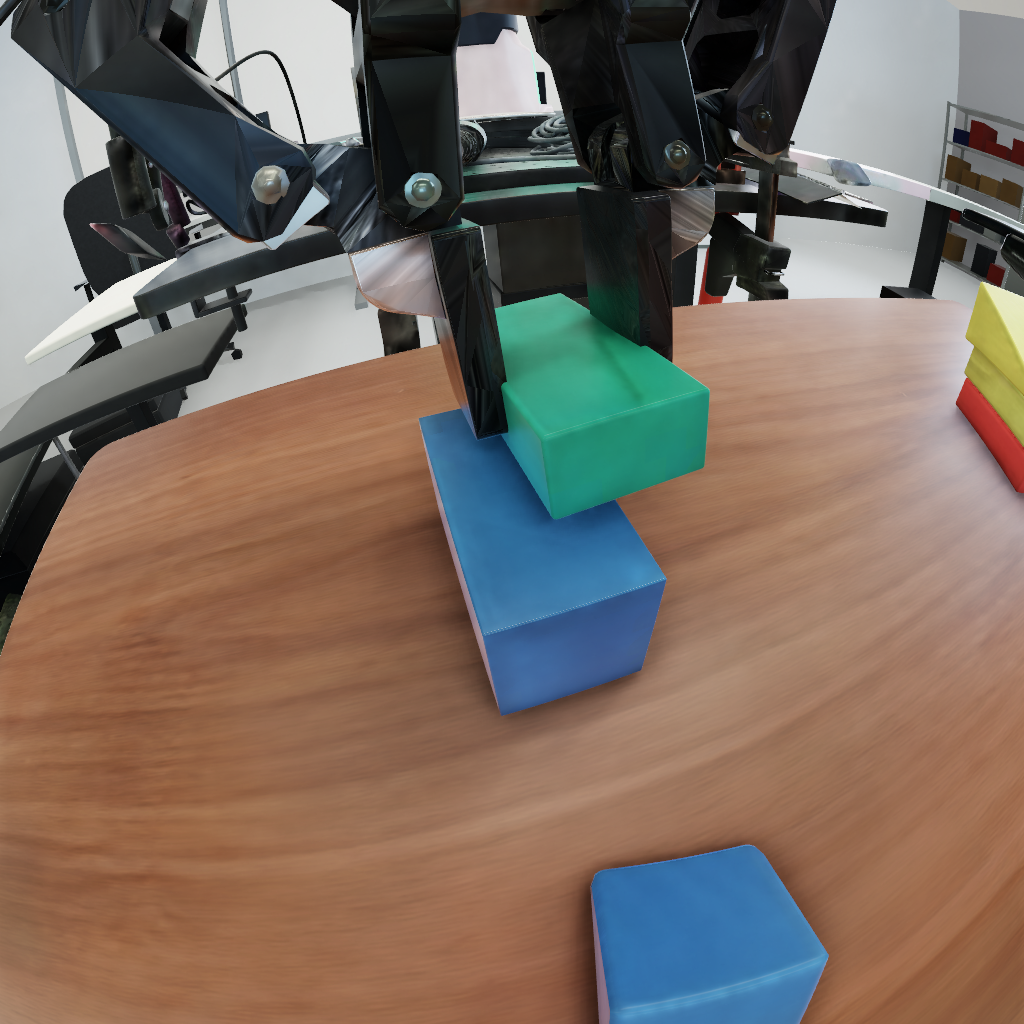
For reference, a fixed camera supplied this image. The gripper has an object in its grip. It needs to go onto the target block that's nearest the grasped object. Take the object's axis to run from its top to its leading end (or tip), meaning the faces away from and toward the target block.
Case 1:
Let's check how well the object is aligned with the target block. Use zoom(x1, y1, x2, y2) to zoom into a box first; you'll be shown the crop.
zoom(360, 250, 870, 760)
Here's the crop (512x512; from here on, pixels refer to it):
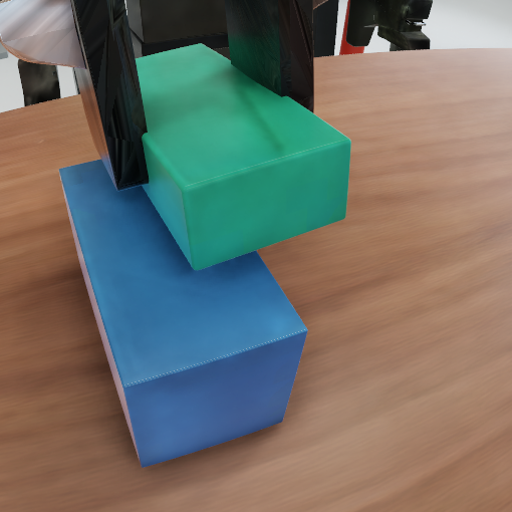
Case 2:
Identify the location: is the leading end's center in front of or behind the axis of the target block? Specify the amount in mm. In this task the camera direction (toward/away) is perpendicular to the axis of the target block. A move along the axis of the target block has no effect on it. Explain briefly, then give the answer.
Leading end at (203, 161), target block at (159, 232)
Gap along the axis ≈ 4.2 mm
Pushed straight on, it lands at (203, 178)
Its miss has a component of 51.2 px away from the viewer
Scale that way ≈ 3.11 px/mm
Offset = 51.2 / 3.11 = 16.5 mm
Answer: behind, 16.5 mm
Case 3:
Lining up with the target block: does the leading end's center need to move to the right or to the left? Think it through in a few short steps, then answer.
Leading end at (203, 161), target block at (159, 232)
Gap along the axis ≈ 4.2 mm
Pushed straight on, it lands at (203, 178)
Its miss has a component of 46.1 px to the right
Scale that way ≈ 5.17 px/mm
Offset = 46.1 / 5.17 = 8.9 mm
Answer: left
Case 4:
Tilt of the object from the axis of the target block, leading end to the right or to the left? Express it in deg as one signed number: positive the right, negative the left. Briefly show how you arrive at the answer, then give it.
Leading end at (203, 161)
10 mm back along its center line: (197, 117)
If it were straight, that would be at (202, 117)
The difference has a component of 4.8 px to the left
At about 5.24 px/mm, that's 4.8 / 5.24 = 0.9 mm
Its top leans asin(0.9 / 10) = 5° that way, so its leading end points to the right
Answer: +5
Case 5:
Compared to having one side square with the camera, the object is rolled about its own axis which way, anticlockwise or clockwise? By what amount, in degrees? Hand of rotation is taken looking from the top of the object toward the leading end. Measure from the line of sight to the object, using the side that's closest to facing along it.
anticlockwise, 19°
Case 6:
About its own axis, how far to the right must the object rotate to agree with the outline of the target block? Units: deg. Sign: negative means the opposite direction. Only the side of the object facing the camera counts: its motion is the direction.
-1
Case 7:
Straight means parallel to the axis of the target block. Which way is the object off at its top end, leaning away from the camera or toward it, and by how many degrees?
Away from the camera, 3°
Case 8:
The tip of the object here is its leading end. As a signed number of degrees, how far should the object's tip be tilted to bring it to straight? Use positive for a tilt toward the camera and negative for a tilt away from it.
-3°
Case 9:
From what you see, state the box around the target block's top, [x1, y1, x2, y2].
[56, 139, 312, 389]
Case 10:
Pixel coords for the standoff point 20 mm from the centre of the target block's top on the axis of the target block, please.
(151, 135)
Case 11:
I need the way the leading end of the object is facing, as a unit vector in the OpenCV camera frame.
[0.16, 0.75, 0.65]
